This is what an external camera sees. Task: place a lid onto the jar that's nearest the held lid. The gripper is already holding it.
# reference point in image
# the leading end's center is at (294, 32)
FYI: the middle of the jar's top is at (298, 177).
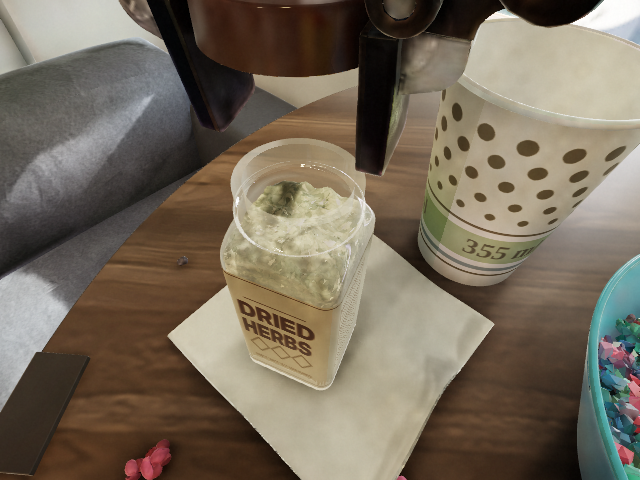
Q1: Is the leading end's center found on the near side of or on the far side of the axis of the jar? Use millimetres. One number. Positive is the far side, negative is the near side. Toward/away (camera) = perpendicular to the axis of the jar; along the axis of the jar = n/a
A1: 11.7
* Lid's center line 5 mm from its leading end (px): (293, 8)
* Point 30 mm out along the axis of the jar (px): (294, 71)
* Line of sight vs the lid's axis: 70°
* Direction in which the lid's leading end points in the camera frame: [-0.02, 0.65, 0.76]
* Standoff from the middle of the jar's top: 33.6 mm
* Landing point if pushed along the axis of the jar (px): (298, 152)
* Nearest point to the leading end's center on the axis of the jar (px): (294, 54)
